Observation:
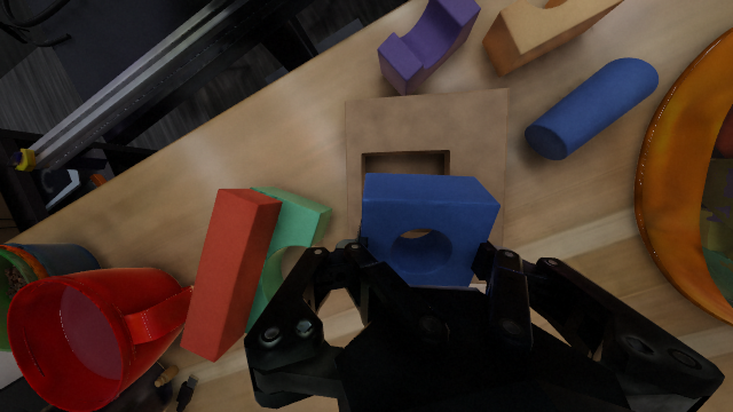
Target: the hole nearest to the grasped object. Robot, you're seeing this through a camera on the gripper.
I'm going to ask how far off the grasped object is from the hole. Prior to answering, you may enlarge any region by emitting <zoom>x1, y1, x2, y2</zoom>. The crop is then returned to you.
<zoom>330, 120, 530, 320</zoom>
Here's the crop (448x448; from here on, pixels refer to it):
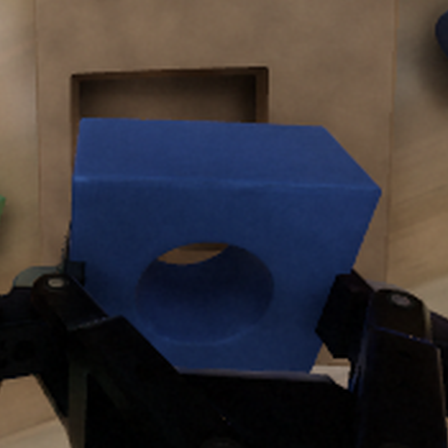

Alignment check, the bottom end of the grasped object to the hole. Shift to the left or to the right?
left

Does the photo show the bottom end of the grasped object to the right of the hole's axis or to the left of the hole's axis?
right

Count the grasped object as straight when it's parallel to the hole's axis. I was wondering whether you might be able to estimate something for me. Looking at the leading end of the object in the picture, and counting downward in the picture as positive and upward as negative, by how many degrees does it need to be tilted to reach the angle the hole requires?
+26°

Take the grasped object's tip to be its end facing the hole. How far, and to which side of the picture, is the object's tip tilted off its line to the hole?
5° to the left

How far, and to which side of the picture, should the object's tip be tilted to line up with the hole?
5° to the right

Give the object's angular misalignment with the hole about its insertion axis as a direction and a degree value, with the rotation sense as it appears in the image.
clockwise 5 deg

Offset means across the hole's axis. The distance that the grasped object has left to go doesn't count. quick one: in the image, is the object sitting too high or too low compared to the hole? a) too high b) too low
b

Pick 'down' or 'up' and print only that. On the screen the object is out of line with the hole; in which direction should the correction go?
up

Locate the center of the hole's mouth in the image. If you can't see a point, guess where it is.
(166, 168)

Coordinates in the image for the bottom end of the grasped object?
(185, 221)

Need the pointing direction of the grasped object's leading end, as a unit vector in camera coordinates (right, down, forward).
[0.04, -0.52, 0.85]

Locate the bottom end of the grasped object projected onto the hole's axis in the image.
(168, 172)

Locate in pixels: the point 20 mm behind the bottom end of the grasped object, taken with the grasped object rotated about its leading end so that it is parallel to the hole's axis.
(190, 231)

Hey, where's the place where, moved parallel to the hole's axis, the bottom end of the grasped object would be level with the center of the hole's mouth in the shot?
(181, 211)
